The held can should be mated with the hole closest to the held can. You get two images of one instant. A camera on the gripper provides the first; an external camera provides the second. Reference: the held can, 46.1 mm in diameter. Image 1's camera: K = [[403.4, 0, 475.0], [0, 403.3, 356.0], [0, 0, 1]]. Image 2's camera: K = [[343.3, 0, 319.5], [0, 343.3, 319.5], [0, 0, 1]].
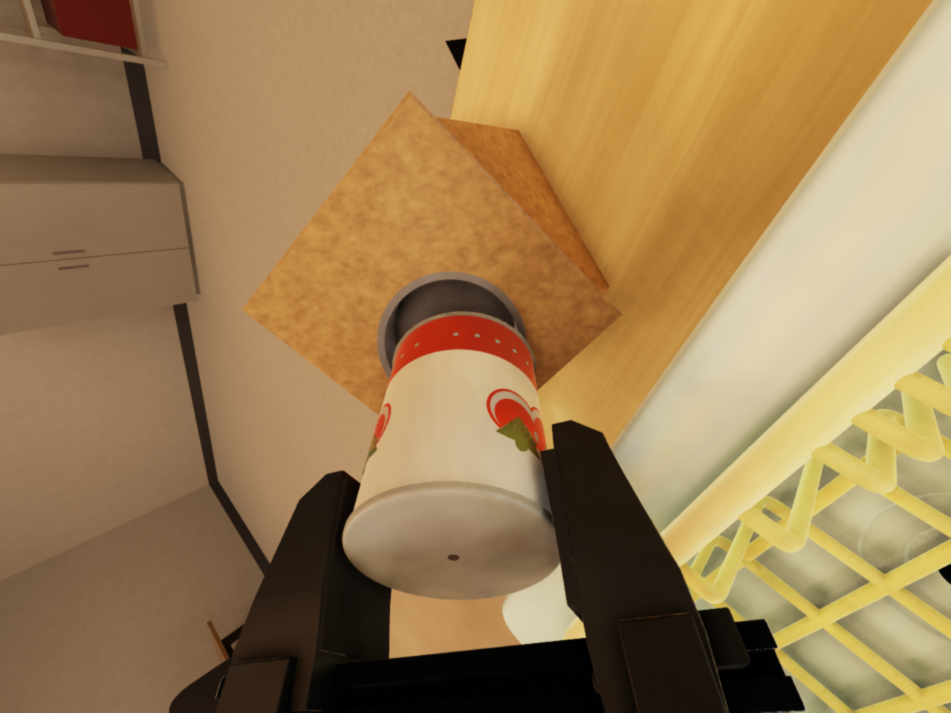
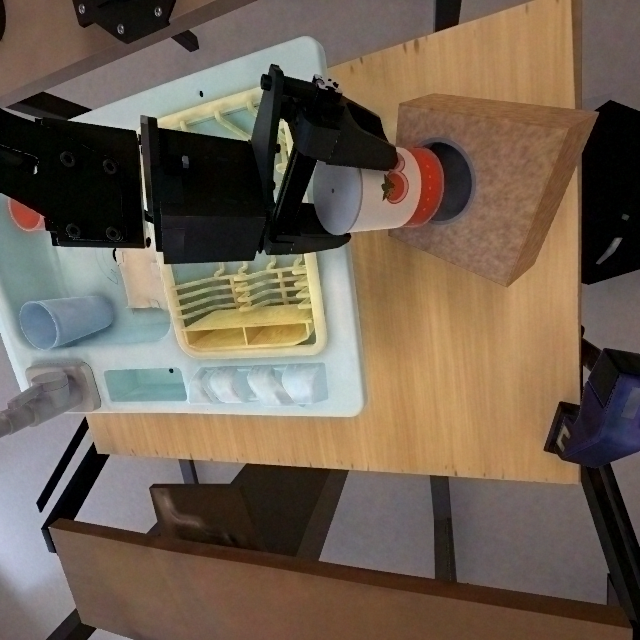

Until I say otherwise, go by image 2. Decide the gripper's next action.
Tilt the held can's back end 17° toward the bottom of the picture, pivoting on its leading end. Shift the held can 3.2 mm toward the bottom of the picture and 5.1 mm nearer to the camera. Then guide it straight in.
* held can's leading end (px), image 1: [464, 372]
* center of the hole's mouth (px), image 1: [451, 346]
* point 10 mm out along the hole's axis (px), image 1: [450, 356]
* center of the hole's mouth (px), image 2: [435, 183]
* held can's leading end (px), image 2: [414, 188]
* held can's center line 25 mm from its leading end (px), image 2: [382, 189]
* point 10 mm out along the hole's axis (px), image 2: [426, 188]
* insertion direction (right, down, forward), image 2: [0.75, -0.48, 0.45]
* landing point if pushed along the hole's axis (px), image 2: [427, 182]
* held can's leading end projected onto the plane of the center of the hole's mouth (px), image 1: [465, 356]

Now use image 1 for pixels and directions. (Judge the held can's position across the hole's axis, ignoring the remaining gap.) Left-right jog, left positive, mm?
5.0 mm

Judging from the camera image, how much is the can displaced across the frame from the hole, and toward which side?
5.0 mm toward the right
